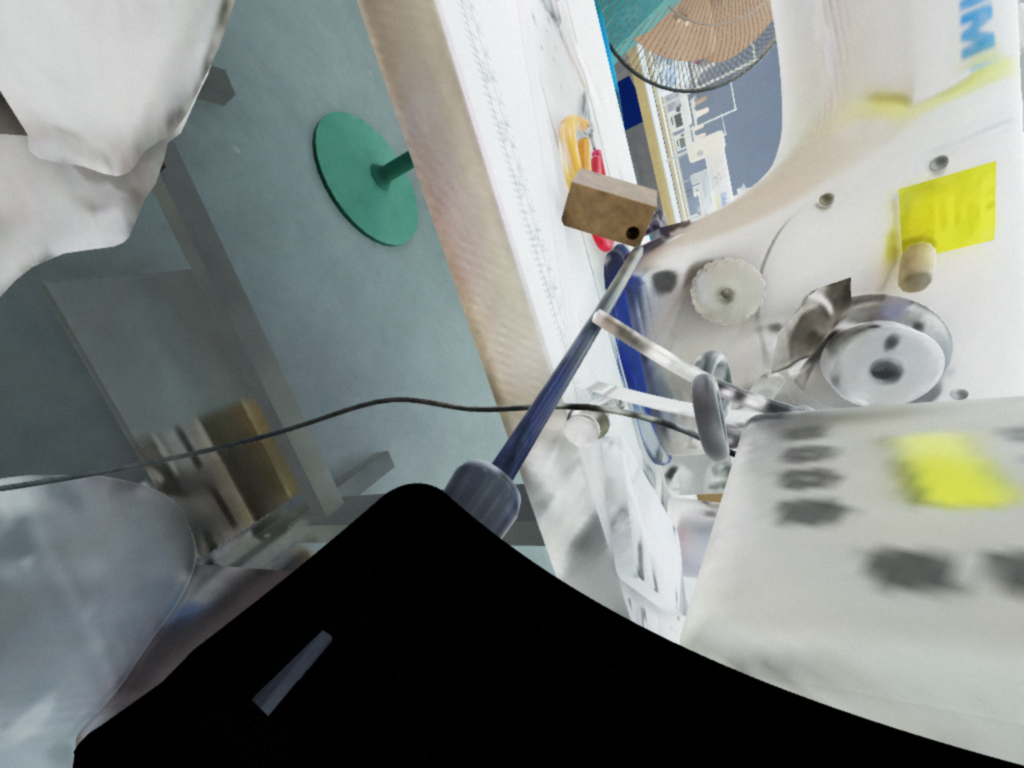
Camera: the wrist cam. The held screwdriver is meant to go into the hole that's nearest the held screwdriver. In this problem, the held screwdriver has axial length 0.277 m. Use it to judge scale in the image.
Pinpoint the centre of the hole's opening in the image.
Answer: (632,233)

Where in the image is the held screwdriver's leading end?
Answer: (640,246)

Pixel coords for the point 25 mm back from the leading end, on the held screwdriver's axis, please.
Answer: (632,259)

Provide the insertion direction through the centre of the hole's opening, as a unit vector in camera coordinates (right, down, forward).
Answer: [0.27, -0.62, 0.73]

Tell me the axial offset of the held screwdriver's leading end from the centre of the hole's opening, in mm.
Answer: 2

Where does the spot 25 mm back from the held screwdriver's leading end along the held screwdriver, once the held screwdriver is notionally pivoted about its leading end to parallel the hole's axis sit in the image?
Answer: (639,263)

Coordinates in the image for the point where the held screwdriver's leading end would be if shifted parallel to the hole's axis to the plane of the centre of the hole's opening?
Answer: (641,244)

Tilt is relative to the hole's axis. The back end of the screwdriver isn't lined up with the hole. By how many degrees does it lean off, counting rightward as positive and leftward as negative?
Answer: -9°

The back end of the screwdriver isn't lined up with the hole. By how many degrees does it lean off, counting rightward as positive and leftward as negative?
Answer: -9°

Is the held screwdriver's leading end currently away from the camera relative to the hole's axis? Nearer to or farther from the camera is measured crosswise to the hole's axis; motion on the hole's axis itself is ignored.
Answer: yes

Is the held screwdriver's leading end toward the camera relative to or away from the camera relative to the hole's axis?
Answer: away

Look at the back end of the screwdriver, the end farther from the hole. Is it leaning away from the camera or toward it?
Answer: Toward it
